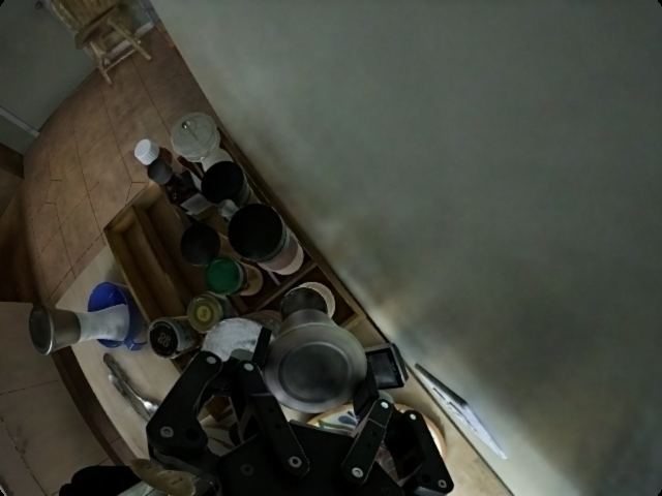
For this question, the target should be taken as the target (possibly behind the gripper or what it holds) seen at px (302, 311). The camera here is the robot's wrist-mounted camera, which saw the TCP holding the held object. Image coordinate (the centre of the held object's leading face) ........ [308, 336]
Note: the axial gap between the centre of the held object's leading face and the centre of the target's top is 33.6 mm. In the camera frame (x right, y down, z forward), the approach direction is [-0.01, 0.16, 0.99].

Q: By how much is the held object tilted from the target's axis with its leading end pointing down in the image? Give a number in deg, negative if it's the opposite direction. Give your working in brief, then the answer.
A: Leading end at [308, 336]
50 mm back along its center line: [313, 365]
If it were straight, that would be at [302, 349]
The difference has a component of 16.9 px down in the image
At about 1.5 px/mm, that's 16.9 / 1.5 = 11.3 mm
Its back end leans asin(11.3 / 50) = 13° that way, so its leading end points up in the image
Final answer: -13

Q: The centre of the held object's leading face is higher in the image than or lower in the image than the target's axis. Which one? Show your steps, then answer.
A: Leading end at [308, 336], target at [302, 311]
Gap along the axis ≈ 33.6 mm
Pushed straight on, it lands at [311, 331]
Its miss has a component of 19.7 px down in the image
Scale that way ≈ 1.07 px/mm
Offset = 19.7 / 1.07 = 18.4 mm
Final answer: Lower

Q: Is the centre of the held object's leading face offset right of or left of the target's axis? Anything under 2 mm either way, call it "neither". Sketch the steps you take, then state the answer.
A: Leading end at [308, 336], target at [302, 311]
Gap along the axis ≈ 33.6 mm
Pushed straight on, it lands at [311, 331]
Its miss has a component of 8.2 px right
Scale that way ≈ 1.08 px/mm
Offset = 8.2 / 1.08 = 7.6 mm
Final answer: Right
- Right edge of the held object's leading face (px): [338, 335]
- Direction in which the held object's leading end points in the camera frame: [-0.14, -0.07, 0.99]
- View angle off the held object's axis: 22°
